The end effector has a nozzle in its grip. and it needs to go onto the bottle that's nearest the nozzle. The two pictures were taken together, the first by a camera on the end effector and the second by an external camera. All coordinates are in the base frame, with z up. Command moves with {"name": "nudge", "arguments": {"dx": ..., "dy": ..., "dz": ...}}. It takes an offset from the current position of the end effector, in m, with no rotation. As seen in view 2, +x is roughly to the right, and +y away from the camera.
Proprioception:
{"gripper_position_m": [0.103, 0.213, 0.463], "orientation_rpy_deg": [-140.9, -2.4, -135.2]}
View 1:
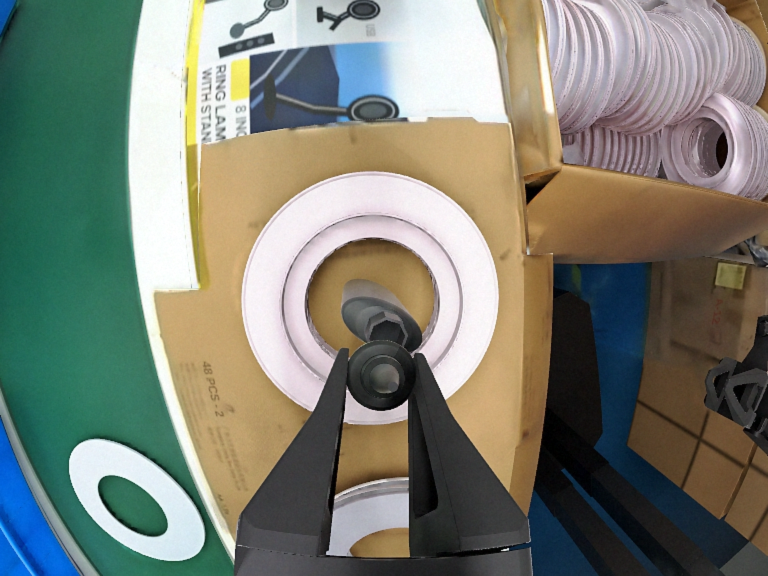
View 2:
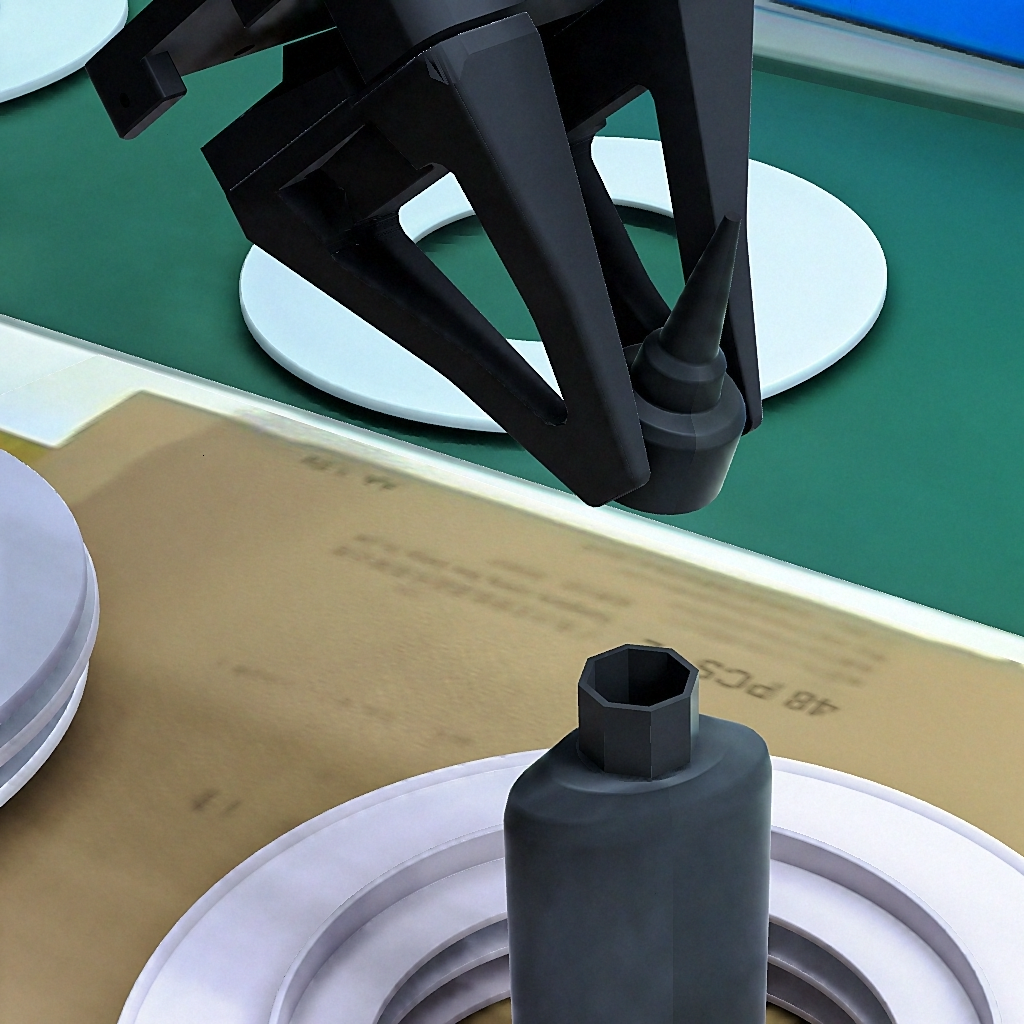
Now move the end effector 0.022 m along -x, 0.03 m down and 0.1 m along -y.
{"name": "nudge", "arguments": {"dx": -0.022, "dy": -0.100, "dz": -0.030}}
